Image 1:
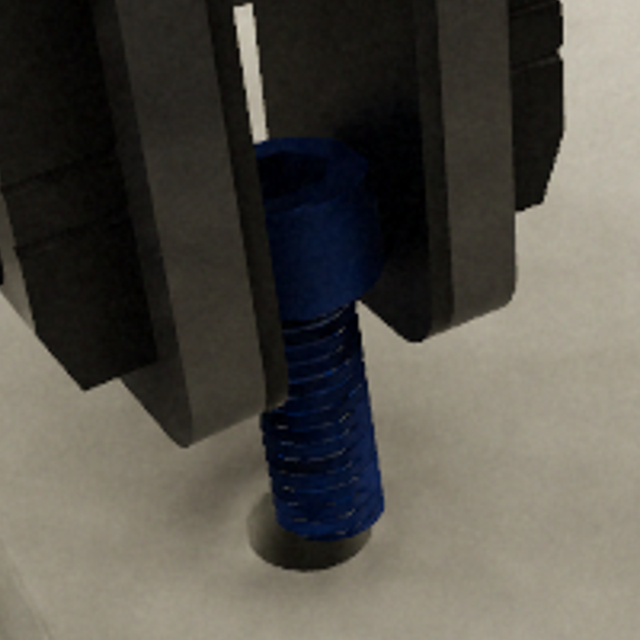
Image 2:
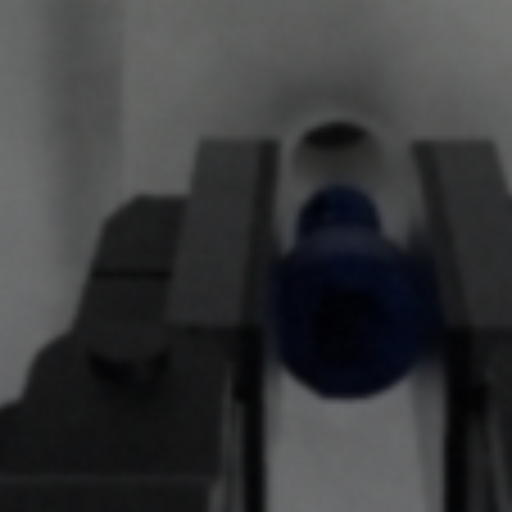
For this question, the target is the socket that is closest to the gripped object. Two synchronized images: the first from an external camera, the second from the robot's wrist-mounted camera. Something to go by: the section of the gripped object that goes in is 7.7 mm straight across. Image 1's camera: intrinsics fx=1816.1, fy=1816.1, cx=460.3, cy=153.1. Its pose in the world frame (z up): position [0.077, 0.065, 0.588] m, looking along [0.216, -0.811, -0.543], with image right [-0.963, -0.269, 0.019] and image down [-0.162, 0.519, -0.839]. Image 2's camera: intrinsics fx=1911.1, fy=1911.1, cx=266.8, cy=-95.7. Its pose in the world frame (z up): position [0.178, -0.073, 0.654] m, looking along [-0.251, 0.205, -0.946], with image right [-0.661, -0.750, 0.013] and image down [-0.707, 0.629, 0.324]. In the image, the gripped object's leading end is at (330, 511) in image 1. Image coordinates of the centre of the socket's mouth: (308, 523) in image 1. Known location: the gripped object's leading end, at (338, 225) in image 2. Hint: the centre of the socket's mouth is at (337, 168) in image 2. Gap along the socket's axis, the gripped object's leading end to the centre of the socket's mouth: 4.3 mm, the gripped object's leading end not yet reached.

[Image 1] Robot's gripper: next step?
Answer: Swing the gripped object's back end 6° right and 9° towards the camera, pivoting on its leading end. Shift the gripped object 1.6 mm left and 3.3 mm away from the camera. Then slide it straight in.
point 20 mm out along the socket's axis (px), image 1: (300, 306)
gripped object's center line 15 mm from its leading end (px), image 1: (301, 326)
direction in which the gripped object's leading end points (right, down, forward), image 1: [0.10, 0.91, 0.41]
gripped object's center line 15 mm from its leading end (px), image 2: (344, 279)
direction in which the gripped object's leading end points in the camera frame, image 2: [0.01, -0.14, 0.99]
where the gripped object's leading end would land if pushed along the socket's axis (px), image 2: (336, 203)
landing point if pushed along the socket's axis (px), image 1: (331, 554)

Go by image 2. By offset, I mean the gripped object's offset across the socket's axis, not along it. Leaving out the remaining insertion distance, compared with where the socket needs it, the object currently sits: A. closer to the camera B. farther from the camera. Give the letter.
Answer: B
